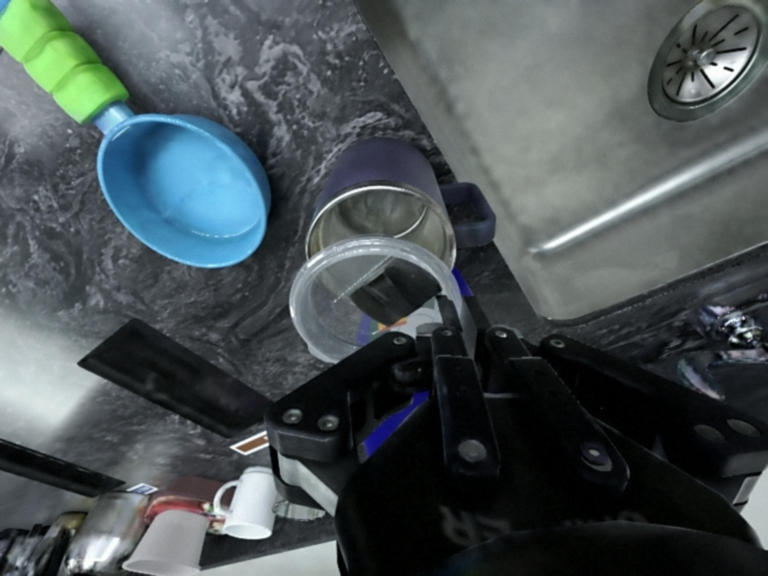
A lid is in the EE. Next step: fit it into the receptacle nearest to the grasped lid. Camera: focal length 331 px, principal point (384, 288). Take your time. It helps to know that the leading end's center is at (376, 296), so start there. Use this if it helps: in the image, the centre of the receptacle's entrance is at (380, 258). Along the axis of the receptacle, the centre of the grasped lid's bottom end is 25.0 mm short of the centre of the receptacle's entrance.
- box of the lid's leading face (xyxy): [305, 233, 446, 345]
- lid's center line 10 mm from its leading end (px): (375, 308)
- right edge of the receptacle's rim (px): (450, 260)
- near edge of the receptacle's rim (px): (383, 190)
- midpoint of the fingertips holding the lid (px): (453, 313)
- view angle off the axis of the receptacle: 34 degrees
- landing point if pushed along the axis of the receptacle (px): (377, 270)

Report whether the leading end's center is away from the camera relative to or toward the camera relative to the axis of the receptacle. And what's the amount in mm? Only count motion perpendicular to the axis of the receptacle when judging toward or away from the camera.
9 mm away

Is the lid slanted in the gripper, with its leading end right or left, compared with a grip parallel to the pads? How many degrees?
2 degrees left

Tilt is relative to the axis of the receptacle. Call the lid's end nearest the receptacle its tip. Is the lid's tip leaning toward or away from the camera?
It's leaning away from the camera.

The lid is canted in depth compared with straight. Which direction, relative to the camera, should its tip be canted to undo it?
Toward the camera
